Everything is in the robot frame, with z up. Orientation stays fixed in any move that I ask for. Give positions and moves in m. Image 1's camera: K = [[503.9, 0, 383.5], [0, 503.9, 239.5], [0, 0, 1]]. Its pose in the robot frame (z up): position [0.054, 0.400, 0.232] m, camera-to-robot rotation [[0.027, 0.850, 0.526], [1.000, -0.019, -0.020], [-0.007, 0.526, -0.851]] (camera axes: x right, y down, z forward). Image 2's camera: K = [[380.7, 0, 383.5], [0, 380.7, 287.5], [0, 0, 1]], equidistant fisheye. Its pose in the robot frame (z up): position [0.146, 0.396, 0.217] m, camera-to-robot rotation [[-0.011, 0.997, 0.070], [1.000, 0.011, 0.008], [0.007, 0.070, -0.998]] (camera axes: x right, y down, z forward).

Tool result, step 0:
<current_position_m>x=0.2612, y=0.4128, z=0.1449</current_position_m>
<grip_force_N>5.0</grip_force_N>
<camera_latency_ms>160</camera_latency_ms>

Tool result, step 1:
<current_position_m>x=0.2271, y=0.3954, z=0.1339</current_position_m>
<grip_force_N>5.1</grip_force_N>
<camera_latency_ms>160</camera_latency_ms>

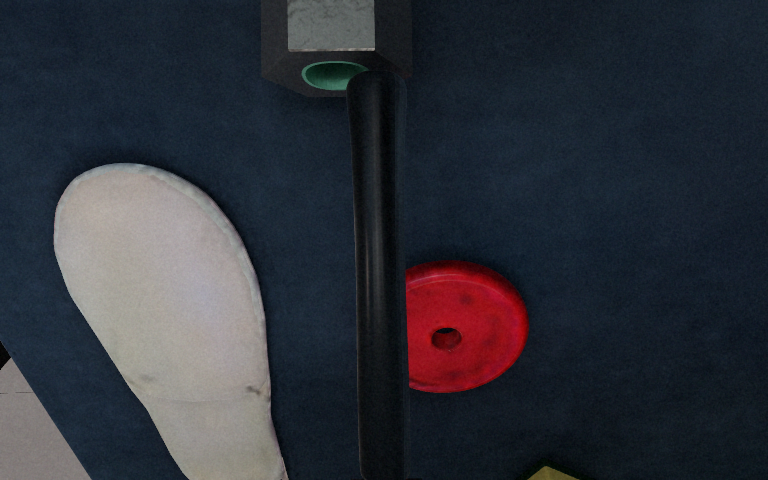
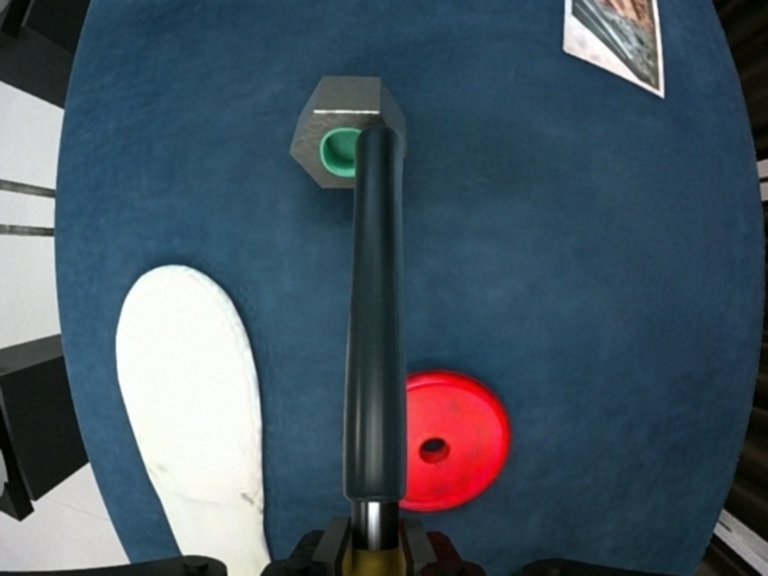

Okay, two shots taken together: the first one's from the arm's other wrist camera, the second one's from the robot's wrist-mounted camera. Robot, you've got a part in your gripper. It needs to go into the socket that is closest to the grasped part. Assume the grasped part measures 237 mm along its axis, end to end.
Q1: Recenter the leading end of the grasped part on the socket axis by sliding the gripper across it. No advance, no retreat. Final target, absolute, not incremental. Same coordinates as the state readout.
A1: x=0.2320, y=0.3815, z=0.1264
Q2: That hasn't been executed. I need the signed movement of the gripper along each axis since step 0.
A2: x=-0.0341, y=-0.0174, z=-0.0110
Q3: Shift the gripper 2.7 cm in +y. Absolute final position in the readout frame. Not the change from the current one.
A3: x=0.2271, y=0.4224, z=0.1339
